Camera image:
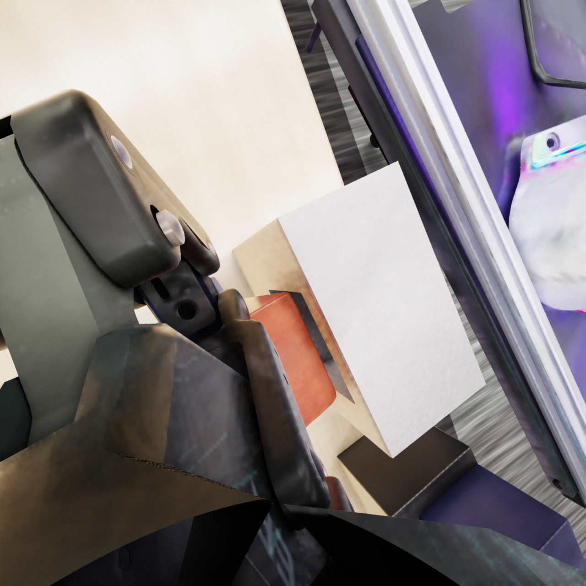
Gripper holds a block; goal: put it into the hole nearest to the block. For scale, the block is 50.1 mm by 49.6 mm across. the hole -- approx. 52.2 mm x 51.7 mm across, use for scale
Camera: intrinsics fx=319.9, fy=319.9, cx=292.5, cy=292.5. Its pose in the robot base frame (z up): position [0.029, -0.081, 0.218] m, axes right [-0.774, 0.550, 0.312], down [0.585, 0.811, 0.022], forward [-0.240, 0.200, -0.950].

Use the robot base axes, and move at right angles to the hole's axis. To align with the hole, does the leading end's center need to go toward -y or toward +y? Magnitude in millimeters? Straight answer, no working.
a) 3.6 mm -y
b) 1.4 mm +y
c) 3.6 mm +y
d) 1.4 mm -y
c
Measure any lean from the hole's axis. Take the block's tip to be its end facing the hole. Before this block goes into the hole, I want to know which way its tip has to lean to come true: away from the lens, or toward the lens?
Toward the lens
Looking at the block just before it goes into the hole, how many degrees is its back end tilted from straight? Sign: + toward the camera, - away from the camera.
+15°
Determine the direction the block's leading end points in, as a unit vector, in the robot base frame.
[-0.95, 0.16, -0.27]
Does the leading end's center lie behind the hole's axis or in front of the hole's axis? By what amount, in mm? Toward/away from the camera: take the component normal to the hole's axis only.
0.4 mm behind
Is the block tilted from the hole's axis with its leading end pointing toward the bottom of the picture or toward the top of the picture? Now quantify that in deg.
3° up
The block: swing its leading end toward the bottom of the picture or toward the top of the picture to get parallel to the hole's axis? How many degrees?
3° down
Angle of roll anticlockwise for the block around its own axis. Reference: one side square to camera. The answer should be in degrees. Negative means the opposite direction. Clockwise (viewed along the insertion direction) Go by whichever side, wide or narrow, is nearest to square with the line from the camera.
-19
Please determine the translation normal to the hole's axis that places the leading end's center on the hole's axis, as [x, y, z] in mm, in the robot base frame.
[0.5, 3.6, 1.5]
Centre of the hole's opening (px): [306, 339]
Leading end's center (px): [284, 342]
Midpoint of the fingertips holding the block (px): [249, 361]
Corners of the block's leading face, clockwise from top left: [240, 298], [290, 289], [340, 397], [280, 380]
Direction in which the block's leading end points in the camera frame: [0.74, -0.43, 0.51]
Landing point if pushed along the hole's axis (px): [301, 332]
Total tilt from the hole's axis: 15°
